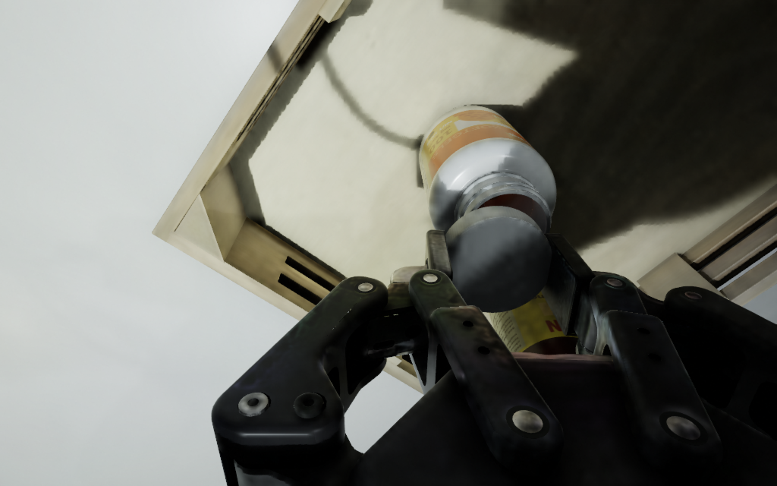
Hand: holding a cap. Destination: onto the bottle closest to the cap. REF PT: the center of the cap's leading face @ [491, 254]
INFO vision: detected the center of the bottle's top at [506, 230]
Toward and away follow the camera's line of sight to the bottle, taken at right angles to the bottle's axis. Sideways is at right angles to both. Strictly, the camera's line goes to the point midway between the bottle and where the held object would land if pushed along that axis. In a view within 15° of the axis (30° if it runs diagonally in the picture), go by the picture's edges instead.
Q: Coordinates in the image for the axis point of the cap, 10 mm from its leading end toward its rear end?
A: [496, 267]

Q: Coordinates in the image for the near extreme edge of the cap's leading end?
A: [471, 211]

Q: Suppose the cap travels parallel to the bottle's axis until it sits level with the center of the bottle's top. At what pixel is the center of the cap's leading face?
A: [487, 243]

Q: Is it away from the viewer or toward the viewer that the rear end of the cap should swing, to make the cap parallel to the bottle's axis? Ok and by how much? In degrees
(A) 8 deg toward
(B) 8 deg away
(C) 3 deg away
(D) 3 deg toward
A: C

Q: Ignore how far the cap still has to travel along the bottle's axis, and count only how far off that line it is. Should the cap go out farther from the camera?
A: No

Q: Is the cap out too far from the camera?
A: Yes
